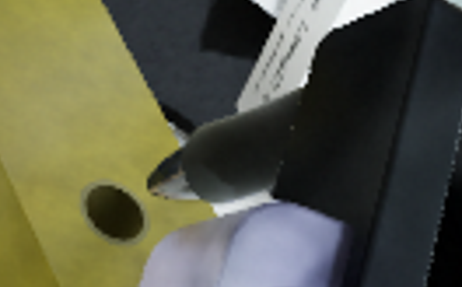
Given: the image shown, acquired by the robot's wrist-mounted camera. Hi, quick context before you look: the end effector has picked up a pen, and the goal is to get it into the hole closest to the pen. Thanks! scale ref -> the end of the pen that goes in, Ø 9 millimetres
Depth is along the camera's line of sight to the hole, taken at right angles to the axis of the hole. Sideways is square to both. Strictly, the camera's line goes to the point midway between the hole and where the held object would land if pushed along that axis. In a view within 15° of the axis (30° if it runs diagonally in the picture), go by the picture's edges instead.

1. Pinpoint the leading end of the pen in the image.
[157, 184]
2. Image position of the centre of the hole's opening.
[114, 212]
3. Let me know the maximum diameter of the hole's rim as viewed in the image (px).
65
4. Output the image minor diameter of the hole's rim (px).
47
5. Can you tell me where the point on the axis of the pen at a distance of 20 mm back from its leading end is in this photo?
[224, 160]
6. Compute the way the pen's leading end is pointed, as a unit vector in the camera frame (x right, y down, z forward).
[-0.58, 0.28, 0.77]
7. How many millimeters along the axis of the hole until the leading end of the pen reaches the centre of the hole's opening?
6.6 mm
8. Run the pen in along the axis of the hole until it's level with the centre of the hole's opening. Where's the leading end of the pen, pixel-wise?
[135, 209]
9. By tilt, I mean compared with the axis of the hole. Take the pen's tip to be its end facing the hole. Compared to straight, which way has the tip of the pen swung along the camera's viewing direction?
Away from the camera
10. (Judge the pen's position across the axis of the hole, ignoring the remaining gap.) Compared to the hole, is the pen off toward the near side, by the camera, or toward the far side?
Toward the far side, 3.3 mm.
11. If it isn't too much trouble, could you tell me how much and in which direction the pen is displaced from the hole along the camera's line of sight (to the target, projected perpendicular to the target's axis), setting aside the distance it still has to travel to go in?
3.3 mm away from the camera
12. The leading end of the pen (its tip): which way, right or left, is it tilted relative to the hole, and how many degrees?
Left, 14°
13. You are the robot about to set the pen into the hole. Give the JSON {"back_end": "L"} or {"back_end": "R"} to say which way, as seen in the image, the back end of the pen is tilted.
{"back_end": "R"}
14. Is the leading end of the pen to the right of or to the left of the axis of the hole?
Right
